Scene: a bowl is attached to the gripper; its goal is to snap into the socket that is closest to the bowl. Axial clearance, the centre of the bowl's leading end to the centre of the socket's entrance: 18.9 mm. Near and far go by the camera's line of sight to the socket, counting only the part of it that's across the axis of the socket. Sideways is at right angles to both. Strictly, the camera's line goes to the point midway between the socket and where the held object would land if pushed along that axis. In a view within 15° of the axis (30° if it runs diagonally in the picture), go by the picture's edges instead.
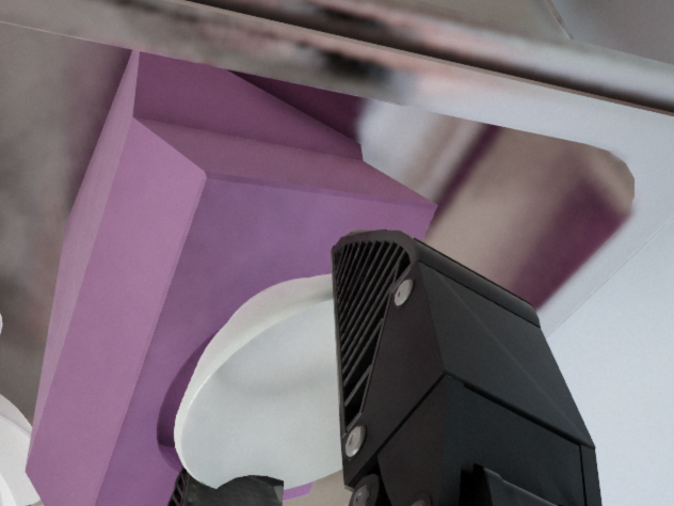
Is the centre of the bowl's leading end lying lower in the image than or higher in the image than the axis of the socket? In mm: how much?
Higher, 18.9 mm

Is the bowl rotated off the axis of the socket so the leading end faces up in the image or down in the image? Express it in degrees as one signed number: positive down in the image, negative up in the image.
-15

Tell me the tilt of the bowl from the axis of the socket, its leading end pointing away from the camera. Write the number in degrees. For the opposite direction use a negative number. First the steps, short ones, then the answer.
If it were straight, the bowl would be seen about 52° from end-on
It's seen about 52° from end-on
Its tail end leans 52 - 52 = 0°
=> 0

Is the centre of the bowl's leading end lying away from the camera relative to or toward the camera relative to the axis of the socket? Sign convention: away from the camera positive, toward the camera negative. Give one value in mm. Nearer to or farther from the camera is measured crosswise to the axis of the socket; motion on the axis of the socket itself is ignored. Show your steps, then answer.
Leading end at [284, 330], socket at [250, 392]
Gap along the axis ≈ 18.9 mm
Pushed straight in, it lands at [243, 293]
Its miss has a component of 73.1 px toward the camera
Scale that way ≈ 2.18 px/mm
Offset = 73.1 / 2.18 = 33.5 mm
=> -33.5
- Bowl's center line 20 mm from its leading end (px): [316, 388]
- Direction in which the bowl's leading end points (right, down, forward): [-0.40, -0.62, 0.67]
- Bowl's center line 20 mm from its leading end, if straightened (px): [334, 374]
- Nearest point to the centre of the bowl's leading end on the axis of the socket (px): [287, 431]
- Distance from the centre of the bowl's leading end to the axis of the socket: 38.5 mm
